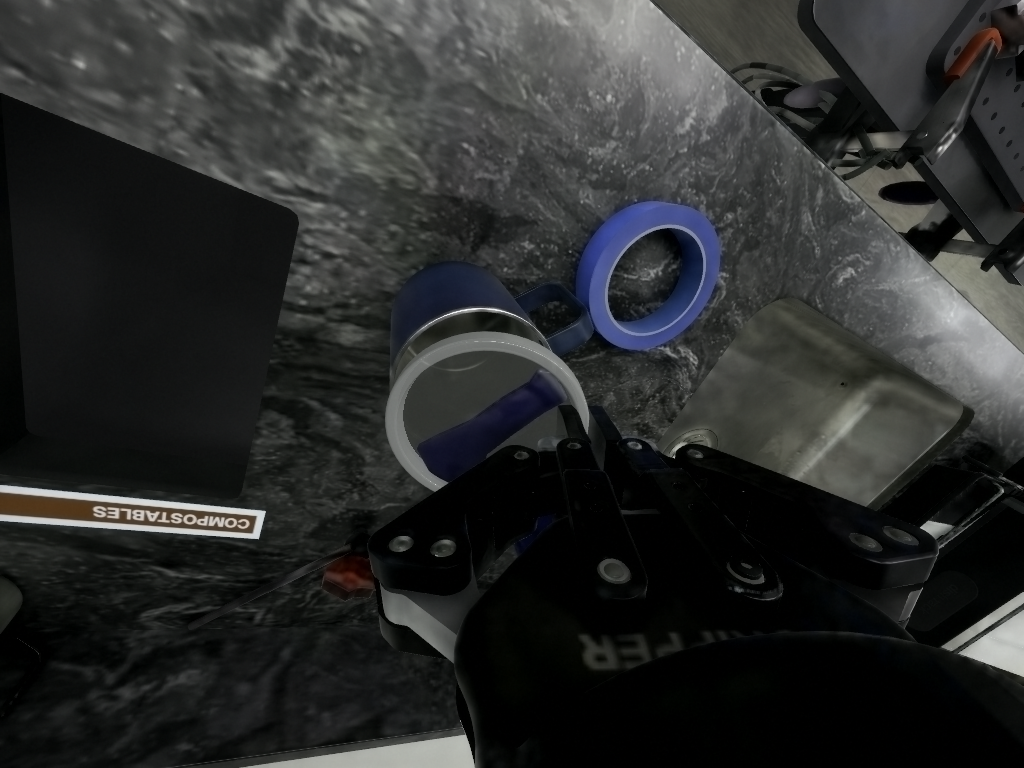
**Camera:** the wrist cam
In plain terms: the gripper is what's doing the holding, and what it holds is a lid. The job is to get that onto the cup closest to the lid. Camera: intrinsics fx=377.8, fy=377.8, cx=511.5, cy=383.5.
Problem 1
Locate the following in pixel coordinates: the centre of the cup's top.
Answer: (477, 388)
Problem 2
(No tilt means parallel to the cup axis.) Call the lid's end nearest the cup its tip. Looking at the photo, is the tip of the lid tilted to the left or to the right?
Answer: To the right.
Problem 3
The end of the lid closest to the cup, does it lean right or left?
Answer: It leans right.
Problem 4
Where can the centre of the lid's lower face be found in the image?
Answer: (488, 422)
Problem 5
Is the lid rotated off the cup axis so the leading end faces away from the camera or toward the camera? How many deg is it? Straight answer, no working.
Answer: away, 5°
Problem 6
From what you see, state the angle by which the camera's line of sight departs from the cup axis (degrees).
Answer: 33°
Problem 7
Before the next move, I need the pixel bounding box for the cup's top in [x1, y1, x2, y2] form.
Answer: [389, 308, 556, 453]
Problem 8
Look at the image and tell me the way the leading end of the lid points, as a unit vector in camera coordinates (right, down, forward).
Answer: [-0.01, -0.50, 0.87]
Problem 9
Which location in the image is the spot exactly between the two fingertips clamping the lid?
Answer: (578, 425)
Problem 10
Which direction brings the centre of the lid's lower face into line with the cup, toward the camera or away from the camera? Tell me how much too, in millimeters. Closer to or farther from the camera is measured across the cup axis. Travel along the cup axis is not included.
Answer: toward, 1.2 mm
